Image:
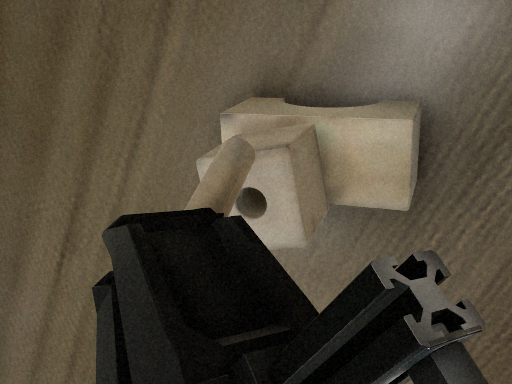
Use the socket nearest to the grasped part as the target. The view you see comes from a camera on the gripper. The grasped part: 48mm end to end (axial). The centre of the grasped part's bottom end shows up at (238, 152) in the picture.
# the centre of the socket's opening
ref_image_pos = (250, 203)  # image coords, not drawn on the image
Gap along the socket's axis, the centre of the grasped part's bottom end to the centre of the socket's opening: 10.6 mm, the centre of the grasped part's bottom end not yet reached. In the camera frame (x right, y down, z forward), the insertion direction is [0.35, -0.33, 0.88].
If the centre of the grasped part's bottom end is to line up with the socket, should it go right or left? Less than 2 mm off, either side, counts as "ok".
ok
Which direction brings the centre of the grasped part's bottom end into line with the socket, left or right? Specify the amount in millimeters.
0.7 mm left
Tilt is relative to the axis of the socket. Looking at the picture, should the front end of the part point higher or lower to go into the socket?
lower
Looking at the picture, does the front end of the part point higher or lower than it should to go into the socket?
higher
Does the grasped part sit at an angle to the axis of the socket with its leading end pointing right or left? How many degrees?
5 degrees left
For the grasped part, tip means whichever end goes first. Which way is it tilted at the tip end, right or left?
left
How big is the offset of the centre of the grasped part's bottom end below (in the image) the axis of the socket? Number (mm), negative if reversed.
-18.2
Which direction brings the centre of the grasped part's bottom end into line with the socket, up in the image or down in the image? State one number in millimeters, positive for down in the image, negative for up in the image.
+18.2
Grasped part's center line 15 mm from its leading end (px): (220, 186)
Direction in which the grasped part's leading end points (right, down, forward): [0.25, -0.59, 0.77]
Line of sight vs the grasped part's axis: 37 degrees
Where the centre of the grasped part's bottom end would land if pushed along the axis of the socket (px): (252, 142)
